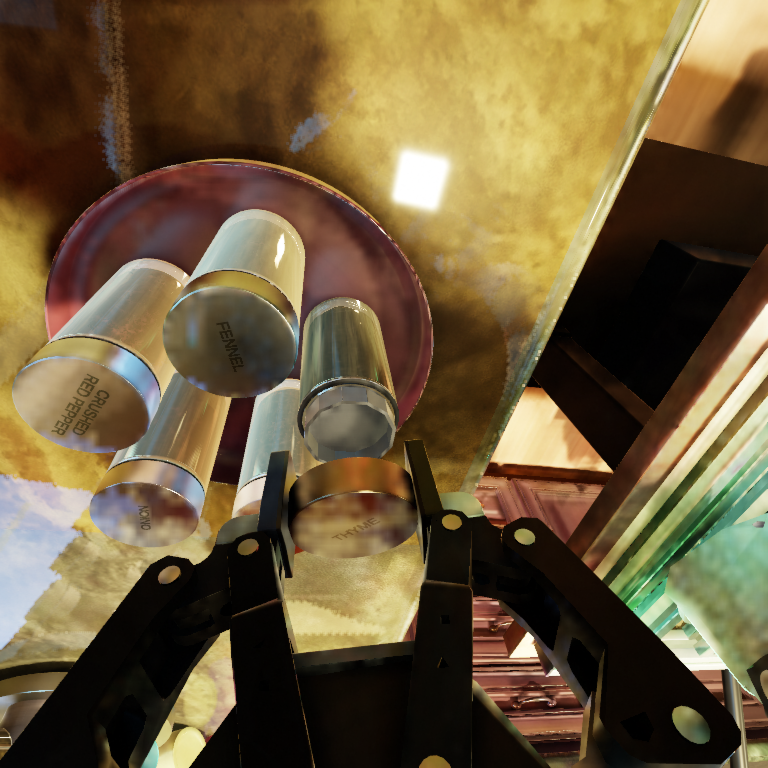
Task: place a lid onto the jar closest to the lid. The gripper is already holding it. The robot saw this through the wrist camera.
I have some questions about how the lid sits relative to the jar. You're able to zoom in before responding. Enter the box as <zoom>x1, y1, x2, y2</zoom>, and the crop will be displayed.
<zoom>260, 310, 540, 590</zoom>
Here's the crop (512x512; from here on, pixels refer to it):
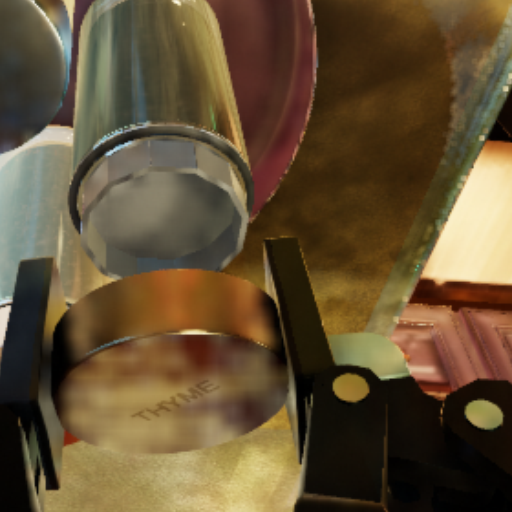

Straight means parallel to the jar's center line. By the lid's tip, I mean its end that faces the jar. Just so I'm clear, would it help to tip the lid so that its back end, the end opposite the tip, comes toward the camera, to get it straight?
Yes

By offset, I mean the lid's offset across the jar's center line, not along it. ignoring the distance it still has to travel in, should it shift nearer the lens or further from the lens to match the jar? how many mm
further from the lens, 2 mm

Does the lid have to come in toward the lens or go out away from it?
out

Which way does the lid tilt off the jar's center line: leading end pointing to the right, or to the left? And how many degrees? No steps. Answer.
left, 0.8°

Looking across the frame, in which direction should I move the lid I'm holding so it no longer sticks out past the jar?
To the right.

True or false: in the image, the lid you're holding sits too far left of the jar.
True

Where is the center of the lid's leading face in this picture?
[169, 337]

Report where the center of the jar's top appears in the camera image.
[164, 232]

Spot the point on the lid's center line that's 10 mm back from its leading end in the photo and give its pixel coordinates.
[173, 386]

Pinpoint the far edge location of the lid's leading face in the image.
[173, 394]

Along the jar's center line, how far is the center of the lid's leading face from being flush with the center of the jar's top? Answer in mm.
32 mm

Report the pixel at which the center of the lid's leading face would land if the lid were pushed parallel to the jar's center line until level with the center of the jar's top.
[161, 223]

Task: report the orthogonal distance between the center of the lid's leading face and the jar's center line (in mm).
3 mm
